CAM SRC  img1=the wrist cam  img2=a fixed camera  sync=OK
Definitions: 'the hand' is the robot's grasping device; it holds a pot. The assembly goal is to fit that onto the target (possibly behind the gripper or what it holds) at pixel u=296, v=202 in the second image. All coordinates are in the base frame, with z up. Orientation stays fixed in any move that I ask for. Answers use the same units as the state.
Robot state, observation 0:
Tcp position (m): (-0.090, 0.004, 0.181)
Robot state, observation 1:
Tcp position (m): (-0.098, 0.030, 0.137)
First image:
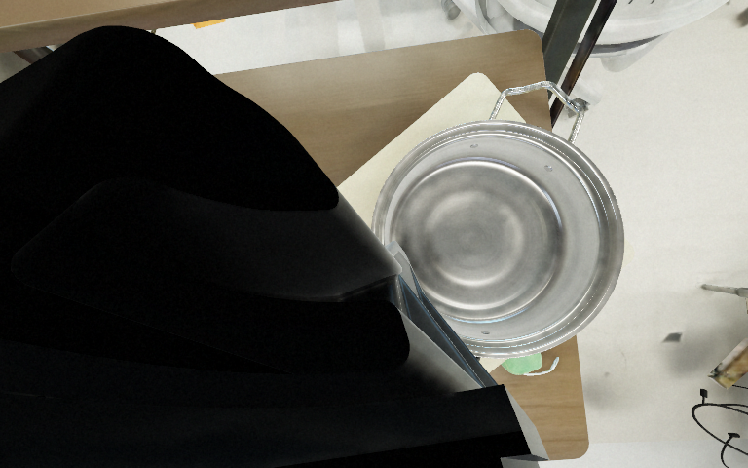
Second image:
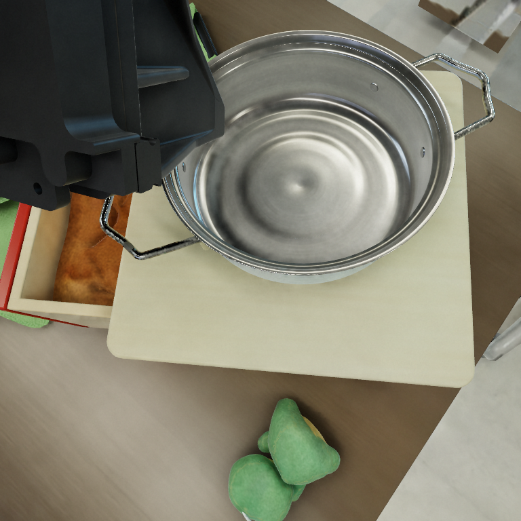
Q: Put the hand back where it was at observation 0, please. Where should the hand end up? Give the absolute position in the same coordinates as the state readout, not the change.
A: (-0.090, 0.004, 0.181)
